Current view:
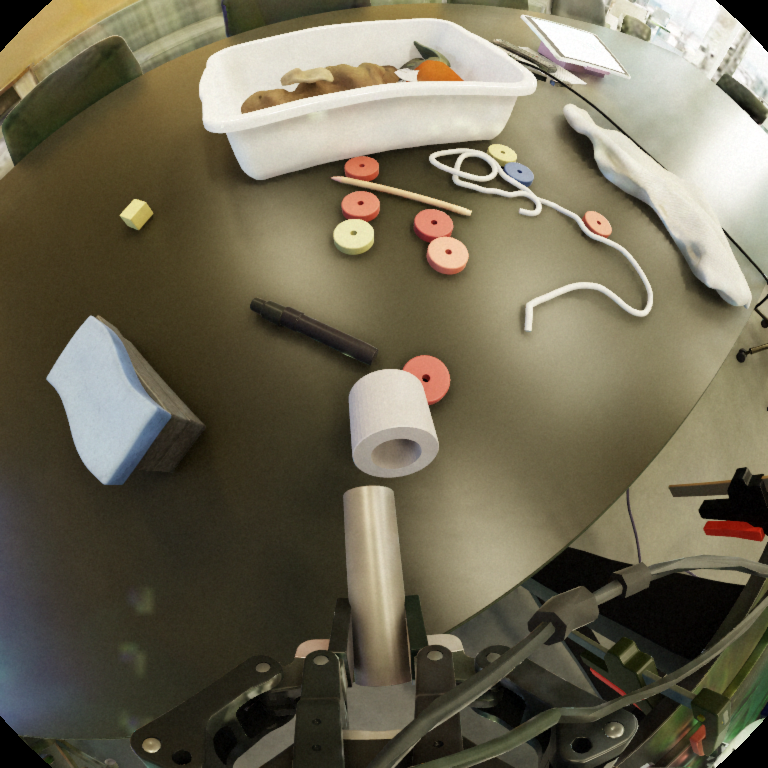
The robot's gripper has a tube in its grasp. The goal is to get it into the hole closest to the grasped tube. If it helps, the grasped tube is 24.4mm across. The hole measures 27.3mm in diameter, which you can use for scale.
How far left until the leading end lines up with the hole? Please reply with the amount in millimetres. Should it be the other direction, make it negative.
-16.7
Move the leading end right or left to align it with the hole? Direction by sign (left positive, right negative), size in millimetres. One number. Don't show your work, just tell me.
-16.7
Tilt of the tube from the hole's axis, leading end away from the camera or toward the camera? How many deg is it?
toward, 9 deg
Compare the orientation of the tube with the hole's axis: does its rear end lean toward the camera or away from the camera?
away
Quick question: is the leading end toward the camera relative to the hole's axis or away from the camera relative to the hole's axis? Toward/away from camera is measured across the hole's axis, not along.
toward
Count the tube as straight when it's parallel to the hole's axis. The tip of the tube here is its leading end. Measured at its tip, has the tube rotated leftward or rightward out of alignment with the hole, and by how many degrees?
Rightward, 2°
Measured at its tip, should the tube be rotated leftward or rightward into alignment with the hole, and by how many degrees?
Leftward, 2°
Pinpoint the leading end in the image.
[368, 494]
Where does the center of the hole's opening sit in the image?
[396, 454]
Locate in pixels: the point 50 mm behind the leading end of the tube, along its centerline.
[376, 597]
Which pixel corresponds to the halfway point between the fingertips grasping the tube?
[379, 613]
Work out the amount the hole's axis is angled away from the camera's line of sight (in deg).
55 deg
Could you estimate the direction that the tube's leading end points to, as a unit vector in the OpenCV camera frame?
[-0.09, -0.78, 0.62]
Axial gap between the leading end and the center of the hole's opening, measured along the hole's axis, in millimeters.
23.8 mm
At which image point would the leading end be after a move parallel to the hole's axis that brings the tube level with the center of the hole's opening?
[364, 455]
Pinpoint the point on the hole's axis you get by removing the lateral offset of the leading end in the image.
[402, 493]
